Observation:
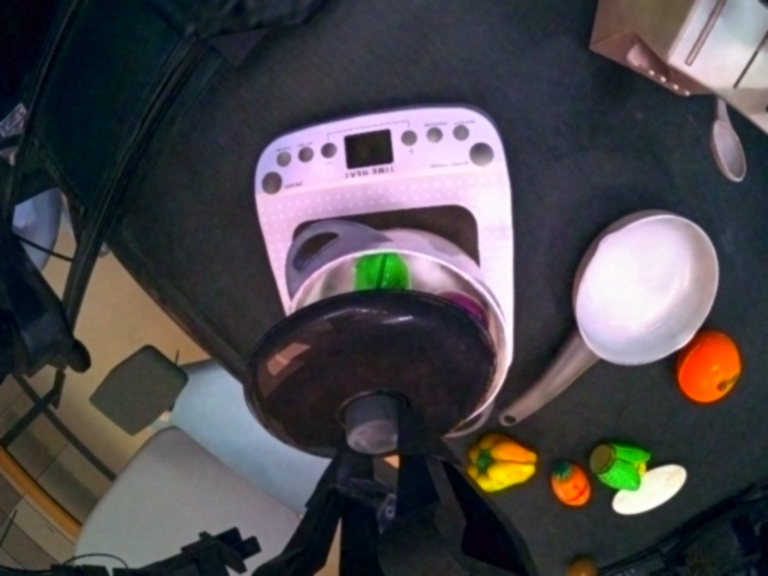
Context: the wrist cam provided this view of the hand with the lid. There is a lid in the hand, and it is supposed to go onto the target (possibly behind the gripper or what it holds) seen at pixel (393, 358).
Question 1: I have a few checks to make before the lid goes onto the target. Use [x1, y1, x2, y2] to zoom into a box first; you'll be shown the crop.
[200, 160, 590, 550]
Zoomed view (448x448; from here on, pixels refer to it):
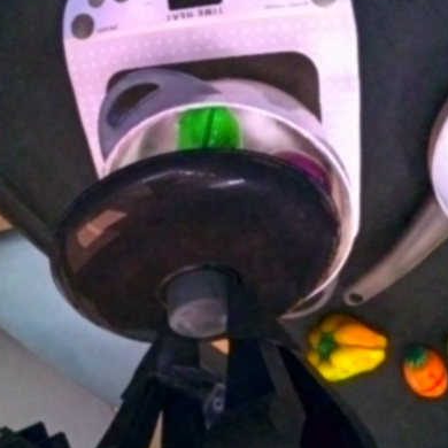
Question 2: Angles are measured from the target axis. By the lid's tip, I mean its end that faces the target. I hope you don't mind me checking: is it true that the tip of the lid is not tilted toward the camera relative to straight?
No
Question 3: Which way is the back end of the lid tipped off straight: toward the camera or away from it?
The back end is tipped away from the camera.
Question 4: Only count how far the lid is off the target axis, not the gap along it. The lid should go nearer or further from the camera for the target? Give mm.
Nearer, 1.7 mm.
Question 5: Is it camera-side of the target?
No.
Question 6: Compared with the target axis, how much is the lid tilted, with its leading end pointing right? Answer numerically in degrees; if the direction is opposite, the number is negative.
-20
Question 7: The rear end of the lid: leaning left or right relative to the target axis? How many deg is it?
right, 20°
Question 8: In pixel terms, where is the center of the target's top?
(221, 228)
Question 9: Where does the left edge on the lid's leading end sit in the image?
(52, 259)
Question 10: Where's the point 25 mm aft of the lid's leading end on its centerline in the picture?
(208, 317)
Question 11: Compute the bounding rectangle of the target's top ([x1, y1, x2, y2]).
[97, 101, 355, 317]
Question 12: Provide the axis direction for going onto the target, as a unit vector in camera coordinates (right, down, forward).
[0.16, -0.43, 0.89]
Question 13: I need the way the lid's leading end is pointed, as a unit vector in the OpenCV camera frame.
[-0.15, -0.58, 0.80]
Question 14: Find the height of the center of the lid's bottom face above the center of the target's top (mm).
23.8 mm
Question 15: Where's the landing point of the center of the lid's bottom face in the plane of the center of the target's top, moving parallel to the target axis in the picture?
(208, 228)
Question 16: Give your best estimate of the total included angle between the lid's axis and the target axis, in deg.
21°
